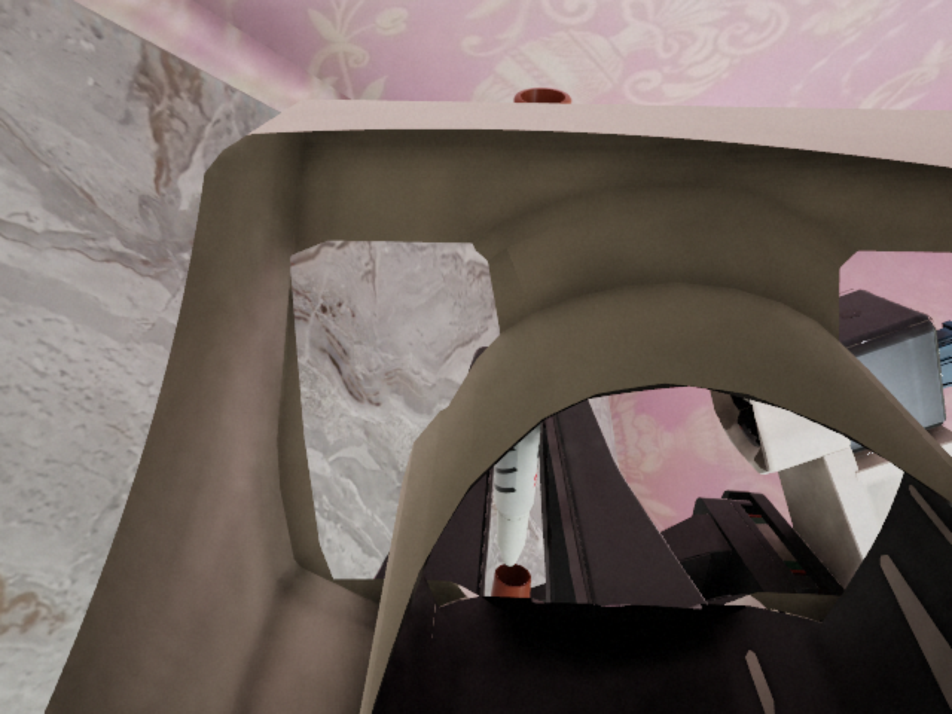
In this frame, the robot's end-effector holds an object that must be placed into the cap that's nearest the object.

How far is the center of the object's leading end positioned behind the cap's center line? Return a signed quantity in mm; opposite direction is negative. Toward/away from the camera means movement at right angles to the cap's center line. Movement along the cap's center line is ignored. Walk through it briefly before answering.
Leading end at (509, 564), cap at (512, 574)
Gap along the axis ≈ 4.9 mm
Pushed straight in, it lands at (507, 578)
Its miss has a component of 4.9 px toward the viewer
Scale that way ≈ 2.27 px/mm
Offset = 4.9 / 2.27 = 2.2 mm
=> -2.2

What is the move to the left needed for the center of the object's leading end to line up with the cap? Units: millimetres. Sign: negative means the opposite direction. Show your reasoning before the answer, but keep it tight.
Leading end at (509, 564), cap at (512, 574)
Gap along the axis ≈ 4.9 mm
Pushed straight in, it lands at (507, 578)
Its miss has a component of 4.8 px to the left
Scale that way ≈ 3.47 px/mm
Offset = 4.8 / 3.47 = 1.4 mm
=> -1.4

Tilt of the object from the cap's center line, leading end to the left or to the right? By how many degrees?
2° right

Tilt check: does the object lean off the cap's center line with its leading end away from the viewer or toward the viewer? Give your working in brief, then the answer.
If it were straight, the object would be seen about 52° from end-on
It's seen about 30° from end-on
Its back end leans 52 - 30 = 22° toward the viewer, so its leading end points away from the viewer
=> Away

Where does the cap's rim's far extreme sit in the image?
(514, 564)

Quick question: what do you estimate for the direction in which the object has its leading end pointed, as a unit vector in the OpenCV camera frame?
[0.00, 0.74, 0.67]
